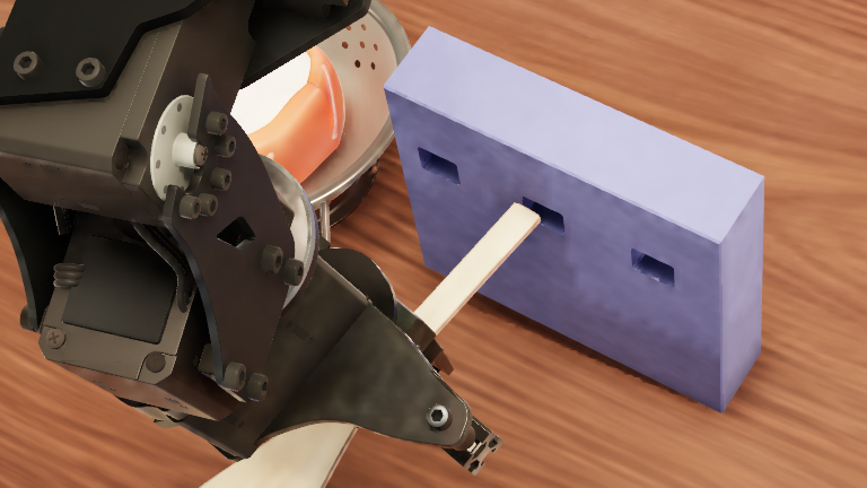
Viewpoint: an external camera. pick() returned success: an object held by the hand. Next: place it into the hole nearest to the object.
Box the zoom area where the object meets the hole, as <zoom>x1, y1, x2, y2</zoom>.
<zoom>420, 130, 590, 300</zoom>
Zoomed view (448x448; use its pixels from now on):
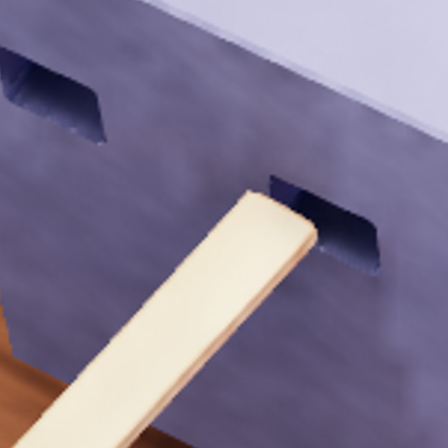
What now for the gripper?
Swing the object's rear end 6 degrees right and 11 degrees toward the camera, pivoting on its leading end. Twist it 15 degrees counterclockwise, as seen from its rear end. Shift the object 4 mm right and 3 mm away from the camera. Then slide it straight in.
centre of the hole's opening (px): [325, 226]
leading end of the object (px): [288, 211]
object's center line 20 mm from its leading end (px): [155, 359]
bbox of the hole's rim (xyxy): [266, 171, 382, 280]
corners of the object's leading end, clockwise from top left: [260, 179], [318, 227], [316, 242], [259, 195]
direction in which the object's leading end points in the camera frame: [0.66, -0.73, 0.20]
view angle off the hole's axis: 65 degrees
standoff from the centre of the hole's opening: 2 mm
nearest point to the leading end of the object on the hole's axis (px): [313, 242]
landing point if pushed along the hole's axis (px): [300, 195]
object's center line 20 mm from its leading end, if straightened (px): [180, 364]
